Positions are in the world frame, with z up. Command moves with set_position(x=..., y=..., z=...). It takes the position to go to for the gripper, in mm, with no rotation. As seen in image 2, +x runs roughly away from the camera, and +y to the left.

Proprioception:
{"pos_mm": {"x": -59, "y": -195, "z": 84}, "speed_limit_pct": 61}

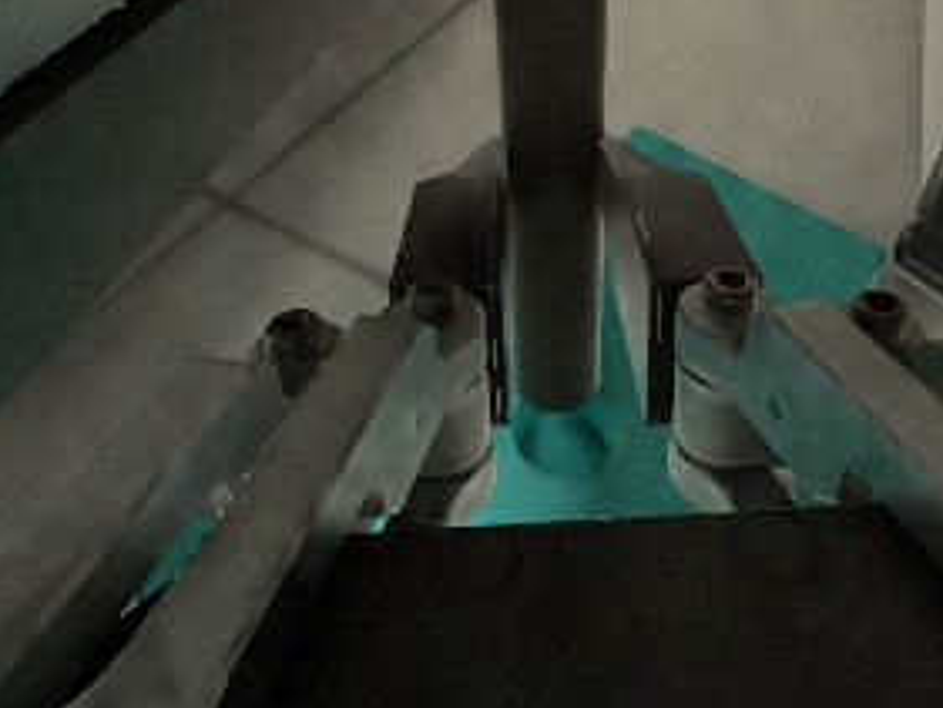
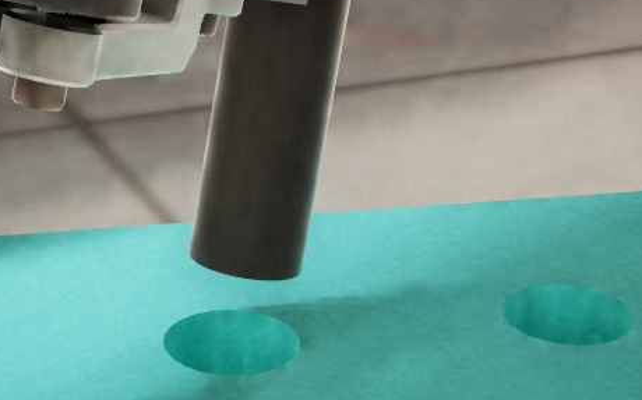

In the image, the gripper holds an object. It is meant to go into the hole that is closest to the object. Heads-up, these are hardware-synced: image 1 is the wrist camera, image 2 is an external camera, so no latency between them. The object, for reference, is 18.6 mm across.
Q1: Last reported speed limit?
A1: 61%
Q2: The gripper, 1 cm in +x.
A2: set_position(x=-49, y=-195, z=84)
